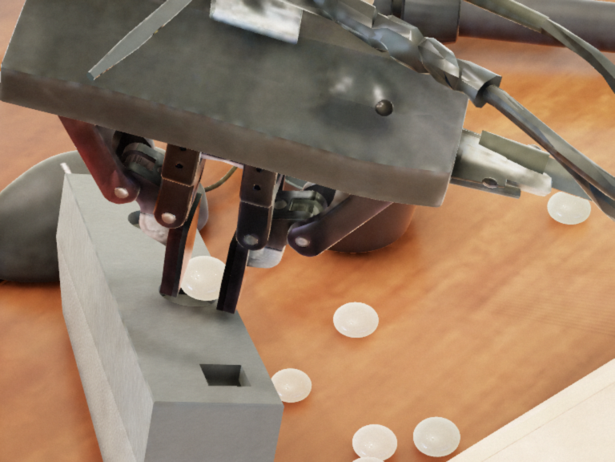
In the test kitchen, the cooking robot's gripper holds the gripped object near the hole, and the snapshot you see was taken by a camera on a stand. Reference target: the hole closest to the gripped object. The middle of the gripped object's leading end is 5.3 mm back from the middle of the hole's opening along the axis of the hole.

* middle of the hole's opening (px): (187, 293)
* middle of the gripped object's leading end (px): (203, 285)
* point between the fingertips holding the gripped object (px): (203, 284)
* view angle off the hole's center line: 64 degrees
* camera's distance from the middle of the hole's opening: 81.9 cm
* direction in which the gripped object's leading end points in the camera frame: [-0.15, 0.70, 0.70]
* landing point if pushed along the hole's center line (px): (201, 298)
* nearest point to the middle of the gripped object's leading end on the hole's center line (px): (190, 280)
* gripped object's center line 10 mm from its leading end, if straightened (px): (207, 261)

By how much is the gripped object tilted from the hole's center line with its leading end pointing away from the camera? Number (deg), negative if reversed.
+21

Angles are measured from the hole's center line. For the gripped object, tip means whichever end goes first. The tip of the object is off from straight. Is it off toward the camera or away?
away

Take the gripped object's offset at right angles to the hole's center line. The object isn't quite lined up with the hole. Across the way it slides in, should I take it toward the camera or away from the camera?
away

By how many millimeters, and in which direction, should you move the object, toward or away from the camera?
3 mm away from the camera
